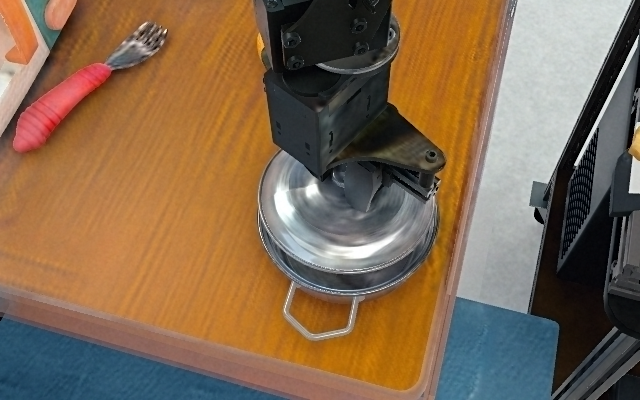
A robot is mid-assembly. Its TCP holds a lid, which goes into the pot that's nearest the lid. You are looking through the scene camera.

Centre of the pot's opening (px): (347, 211)
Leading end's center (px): (347, 197)
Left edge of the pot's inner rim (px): (259, 211)
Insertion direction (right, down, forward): [0.04, 0.51, 0.86]
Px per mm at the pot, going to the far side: 1.6
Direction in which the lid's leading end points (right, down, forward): [0.01, 0.54, 0.84]
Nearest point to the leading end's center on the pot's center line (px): (347, 203)
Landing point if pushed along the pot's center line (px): (347, 205)
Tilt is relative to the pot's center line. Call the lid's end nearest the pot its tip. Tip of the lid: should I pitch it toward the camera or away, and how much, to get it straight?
Away, 2°
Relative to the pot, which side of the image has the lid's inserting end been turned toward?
Left
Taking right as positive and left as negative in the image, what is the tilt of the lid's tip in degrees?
-2°
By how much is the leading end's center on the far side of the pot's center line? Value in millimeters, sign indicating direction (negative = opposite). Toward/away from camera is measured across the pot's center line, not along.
+4
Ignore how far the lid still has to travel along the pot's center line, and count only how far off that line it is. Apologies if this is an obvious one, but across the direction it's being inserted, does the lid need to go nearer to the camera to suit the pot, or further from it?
nearer
